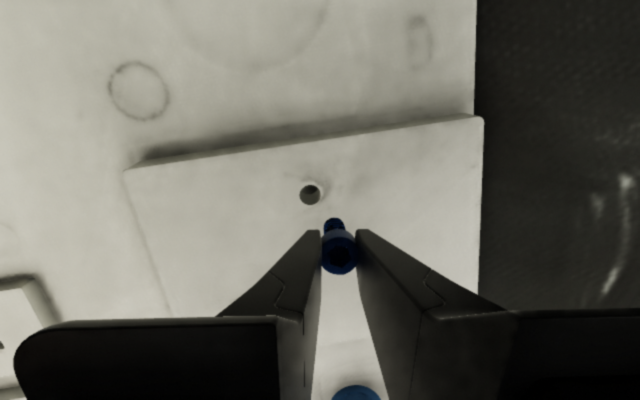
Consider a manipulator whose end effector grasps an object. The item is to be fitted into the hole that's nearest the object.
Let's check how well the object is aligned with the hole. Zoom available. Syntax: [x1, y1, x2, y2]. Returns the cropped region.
[270, 160, 410, 300]
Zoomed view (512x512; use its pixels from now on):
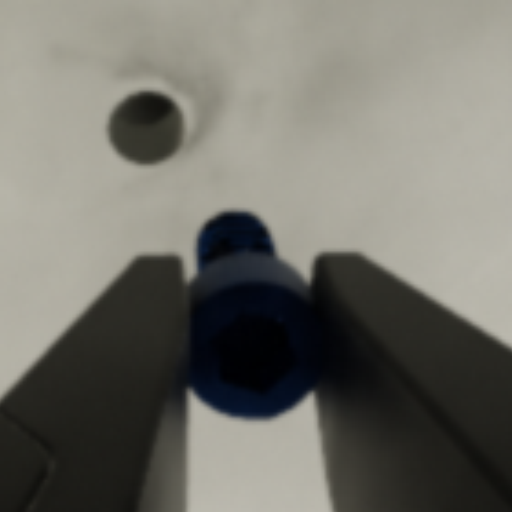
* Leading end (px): [233, 245]
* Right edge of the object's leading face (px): [272, 238]
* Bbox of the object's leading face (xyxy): [195, 208, 272, 281]
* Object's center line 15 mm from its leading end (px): [243, 296]
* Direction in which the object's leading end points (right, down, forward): [-0.02, -0.24, 0.97]
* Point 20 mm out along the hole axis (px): [154, 194]
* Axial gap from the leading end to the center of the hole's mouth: 18.3 mm
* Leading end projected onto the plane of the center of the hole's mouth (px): [217, 180]
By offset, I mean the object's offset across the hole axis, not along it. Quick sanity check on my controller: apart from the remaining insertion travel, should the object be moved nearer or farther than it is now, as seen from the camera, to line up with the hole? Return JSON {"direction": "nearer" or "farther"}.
{"direction": "nearer"}
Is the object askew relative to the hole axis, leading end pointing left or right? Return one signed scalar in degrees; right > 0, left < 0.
1
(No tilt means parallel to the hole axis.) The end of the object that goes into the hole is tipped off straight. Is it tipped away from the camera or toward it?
away
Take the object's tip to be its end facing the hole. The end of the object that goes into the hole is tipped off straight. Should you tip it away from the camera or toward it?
toward
